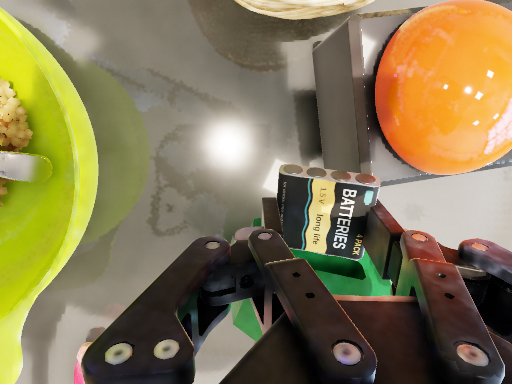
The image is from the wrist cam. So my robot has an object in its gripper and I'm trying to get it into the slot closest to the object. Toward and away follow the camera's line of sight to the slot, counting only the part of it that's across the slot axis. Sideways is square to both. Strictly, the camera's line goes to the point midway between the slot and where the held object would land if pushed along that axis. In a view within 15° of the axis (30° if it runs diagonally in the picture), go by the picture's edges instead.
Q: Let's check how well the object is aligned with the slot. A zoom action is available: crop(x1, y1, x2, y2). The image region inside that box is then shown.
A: crop(200, 100, 420, 320)
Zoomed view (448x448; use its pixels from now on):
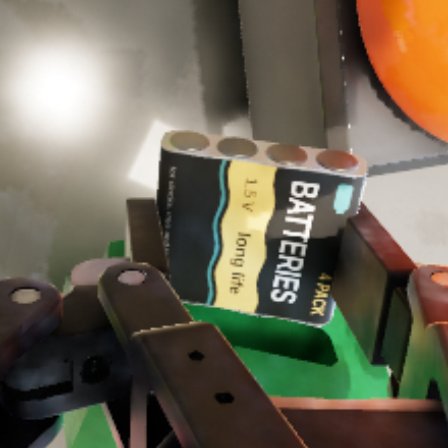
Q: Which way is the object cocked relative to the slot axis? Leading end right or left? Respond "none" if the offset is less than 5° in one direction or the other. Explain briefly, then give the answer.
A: Leading end at x=238, y=300
30 mm back along its center line: x=254, y=199
If it were straight, that would be at x=289, y=210
The difference has a component of 36.1 px left
At about 4.45 px/mm, that's 36.1 / 4.45 = 8.1 mm
Its tail end leans asin(8.1 / 30) = 16° that way, so its leading end points right
=> Right
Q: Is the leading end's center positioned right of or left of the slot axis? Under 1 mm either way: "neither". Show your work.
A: Leading end at x=238, y=300, slot at x=251, y=330
Gap along the axis ≈ 7.3 mm
Pushed straight in, it lands at x=227, y=319
Its miss has a component of 25.7 px left
Scale that way ≈ 4.0 px/mm
Offset = 25.7 / 4.0 = 6.4 mm
=> Left
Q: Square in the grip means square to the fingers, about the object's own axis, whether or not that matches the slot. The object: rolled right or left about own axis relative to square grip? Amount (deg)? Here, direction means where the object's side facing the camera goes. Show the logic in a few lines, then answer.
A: Across its leading end, its midline runs from x=151, y=284 to x=330, y=316
Square in the fingers, that would run from x=149, y=298 to x=327, y=302
So it's rolled about 14° left
=> 14° left
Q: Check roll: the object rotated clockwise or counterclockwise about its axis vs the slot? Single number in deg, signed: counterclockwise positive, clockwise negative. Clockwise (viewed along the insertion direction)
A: -14
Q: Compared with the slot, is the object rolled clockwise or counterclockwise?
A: Clockwise
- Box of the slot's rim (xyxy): [163, 292, 340, 368]
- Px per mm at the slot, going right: 4.0
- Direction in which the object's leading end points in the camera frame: [-0.03, 0.86, 0.51]
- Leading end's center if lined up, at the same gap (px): x=262, y=311
